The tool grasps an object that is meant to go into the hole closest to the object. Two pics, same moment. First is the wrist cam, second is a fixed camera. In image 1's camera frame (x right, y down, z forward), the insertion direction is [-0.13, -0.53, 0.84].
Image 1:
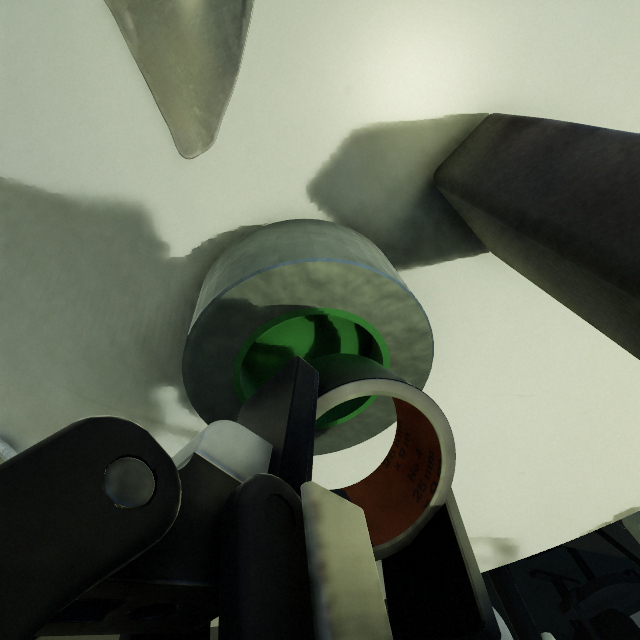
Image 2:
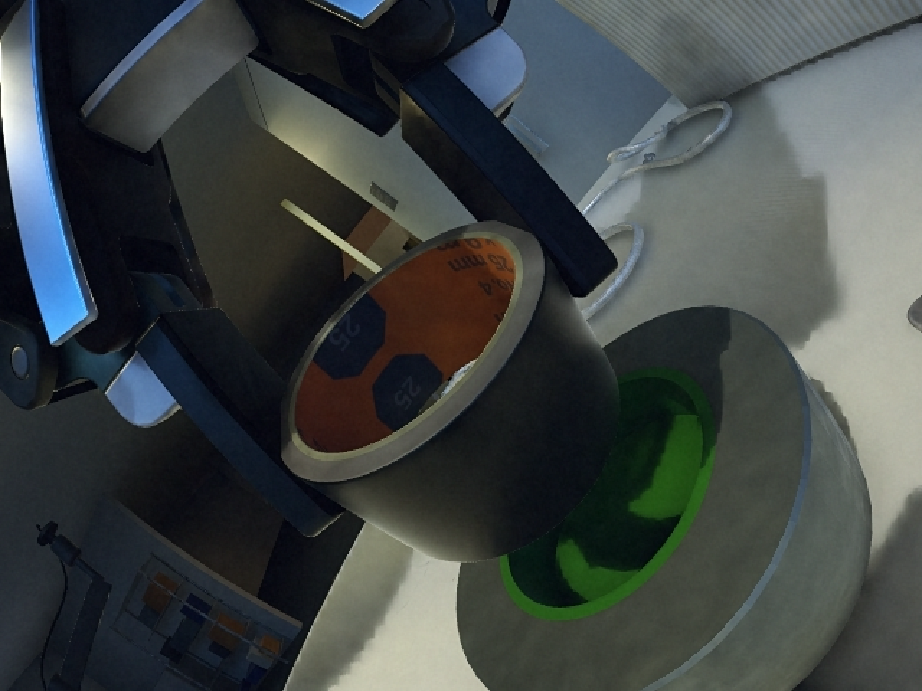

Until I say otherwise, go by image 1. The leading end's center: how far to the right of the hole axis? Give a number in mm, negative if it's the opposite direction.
4.2

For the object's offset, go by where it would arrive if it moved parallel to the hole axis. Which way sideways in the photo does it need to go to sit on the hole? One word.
left

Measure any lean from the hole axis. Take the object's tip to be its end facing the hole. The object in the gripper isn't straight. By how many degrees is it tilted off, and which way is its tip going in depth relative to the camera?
22.5°, tip away from the camera

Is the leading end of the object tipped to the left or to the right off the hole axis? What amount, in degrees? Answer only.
left, 10.0°

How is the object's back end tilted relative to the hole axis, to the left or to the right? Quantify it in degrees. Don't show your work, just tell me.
right, 10.0°

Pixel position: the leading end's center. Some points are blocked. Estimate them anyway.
[337, 429]

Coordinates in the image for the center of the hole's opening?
[313, 375]

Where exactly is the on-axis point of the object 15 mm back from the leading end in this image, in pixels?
[353, 453]

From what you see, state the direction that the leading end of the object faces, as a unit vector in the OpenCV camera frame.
[-0.24, -0.14, 0.96]

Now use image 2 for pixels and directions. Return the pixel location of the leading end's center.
[488, 431]

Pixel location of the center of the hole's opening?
[592, 484]

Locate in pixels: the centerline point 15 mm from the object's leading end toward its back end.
[435, 377]

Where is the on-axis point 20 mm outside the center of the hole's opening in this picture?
[516, 431]

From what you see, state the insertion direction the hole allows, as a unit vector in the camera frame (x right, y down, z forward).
[0.79, 0.59, 0.19]

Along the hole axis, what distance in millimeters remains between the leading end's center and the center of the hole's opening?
25.8 mm

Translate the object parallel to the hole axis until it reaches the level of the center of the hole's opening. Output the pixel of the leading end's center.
[592, 501]

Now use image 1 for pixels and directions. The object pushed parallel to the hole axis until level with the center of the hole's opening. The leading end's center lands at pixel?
[324, 372]

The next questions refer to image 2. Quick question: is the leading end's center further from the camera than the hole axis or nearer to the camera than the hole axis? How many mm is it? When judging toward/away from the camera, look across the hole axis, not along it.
nearer, 3.2 mm

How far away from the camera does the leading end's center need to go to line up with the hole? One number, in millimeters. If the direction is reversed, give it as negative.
3.2
